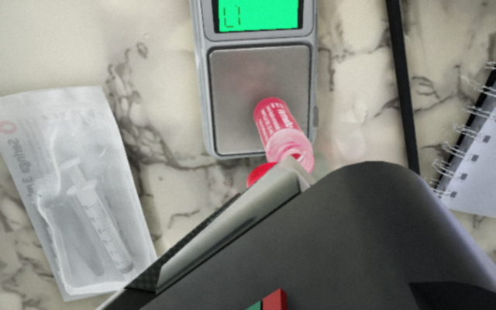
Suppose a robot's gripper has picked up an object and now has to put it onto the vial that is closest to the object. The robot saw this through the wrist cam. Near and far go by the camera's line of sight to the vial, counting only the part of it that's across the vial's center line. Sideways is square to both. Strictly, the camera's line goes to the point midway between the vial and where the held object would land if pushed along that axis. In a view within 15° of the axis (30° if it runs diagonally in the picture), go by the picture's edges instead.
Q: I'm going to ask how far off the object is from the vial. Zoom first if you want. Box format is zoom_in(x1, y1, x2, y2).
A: zoom_in(190, 60, 350, 220)
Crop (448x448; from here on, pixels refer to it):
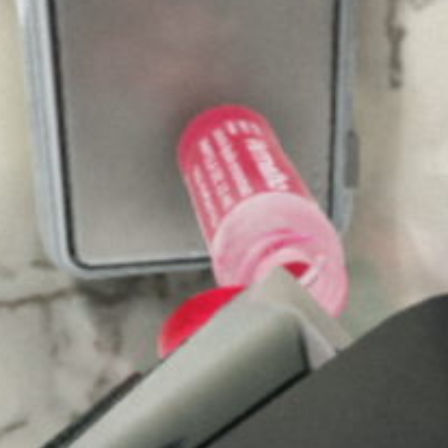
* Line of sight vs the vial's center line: 30°
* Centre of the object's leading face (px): x=225, y=336

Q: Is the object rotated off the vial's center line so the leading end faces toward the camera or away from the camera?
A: Toward

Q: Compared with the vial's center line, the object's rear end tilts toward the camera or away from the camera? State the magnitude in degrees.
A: Away, 13°
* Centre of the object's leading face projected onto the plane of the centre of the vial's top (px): x=203, y=266

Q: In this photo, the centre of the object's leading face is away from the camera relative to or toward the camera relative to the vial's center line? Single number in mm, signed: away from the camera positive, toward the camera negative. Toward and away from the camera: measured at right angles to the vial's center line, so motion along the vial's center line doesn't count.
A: -9.1

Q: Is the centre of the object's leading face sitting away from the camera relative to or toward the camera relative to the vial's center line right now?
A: Toward
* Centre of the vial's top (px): x=293, y=294
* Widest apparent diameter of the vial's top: 114 px
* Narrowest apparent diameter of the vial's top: 99 px
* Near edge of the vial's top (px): x=275, y=246
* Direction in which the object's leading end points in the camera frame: [-0.15, -0.62, 0.77]
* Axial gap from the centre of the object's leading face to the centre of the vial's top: 19.5 mm

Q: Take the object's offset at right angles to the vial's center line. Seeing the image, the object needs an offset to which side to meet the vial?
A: The right

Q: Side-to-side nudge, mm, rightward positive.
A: 10.0 mm
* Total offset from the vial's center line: 13.5 mm
